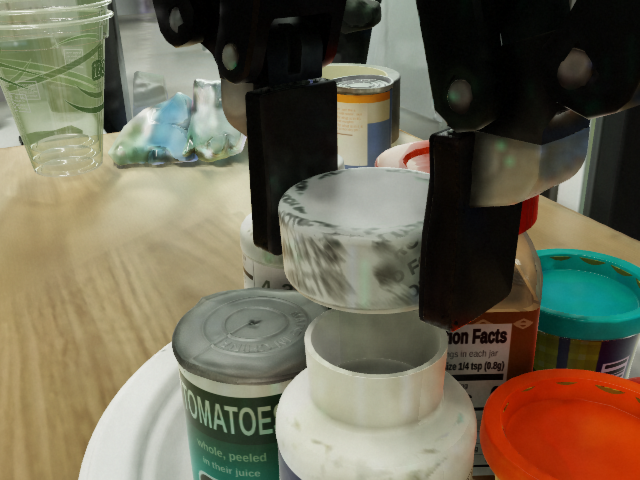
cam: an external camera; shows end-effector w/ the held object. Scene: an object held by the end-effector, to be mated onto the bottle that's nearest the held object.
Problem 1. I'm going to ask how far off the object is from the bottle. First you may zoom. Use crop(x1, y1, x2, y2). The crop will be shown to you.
crop(260, 100, 600, 440)
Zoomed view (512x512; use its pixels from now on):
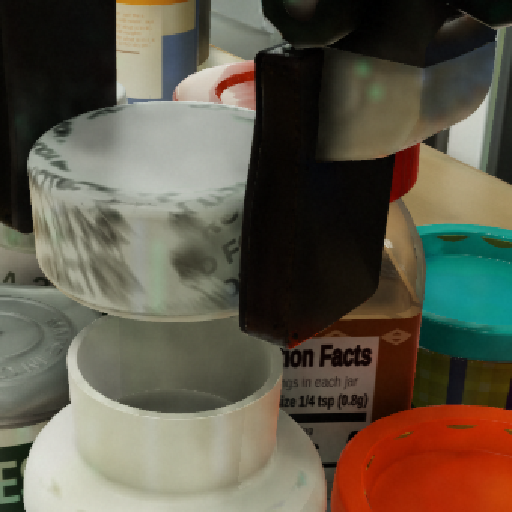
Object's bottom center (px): (172, 257)
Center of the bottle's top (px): (174, 354)
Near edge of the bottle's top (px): (174, 419)
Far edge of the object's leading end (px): (172, 200)
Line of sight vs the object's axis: 62 degrees
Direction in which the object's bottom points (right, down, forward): [0.04, 0.90, 0.43]
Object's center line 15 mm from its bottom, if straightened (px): (172, 159)
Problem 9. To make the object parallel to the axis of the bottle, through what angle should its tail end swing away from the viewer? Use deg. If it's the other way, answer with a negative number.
1
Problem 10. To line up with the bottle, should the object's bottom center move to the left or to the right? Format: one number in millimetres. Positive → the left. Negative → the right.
0
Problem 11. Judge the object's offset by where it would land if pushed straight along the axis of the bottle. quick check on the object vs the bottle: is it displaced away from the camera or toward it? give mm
away from the camera, 3 mm
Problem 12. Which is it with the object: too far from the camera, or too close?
Too far from the camera, 3 mm.
